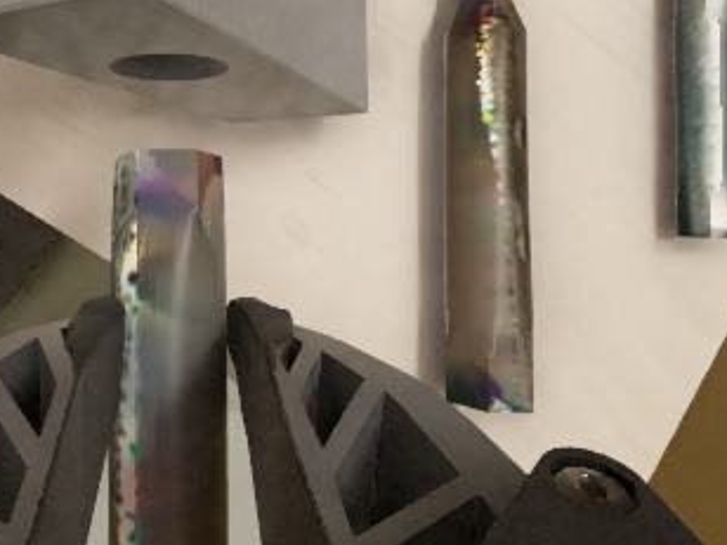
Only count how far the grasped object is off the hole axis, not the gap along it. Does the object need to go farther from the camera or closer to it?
Farther from the camera, by 5.6 mm.
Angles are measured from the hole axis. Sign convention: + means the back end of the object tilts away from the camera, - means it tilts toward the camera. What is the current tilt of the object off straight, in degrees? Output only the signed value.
-3
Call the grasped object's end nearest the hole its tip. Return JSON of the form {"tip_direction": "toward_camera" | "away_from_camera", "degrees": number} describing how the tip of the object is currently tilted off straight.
{"tip_direction": "away_from_camera", "degrees": 3}
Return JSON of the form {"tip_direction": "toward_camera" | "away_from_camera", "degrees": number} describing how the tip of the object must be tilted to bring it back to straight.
{"tip_direction": "toward_camera", "degrees": 3}
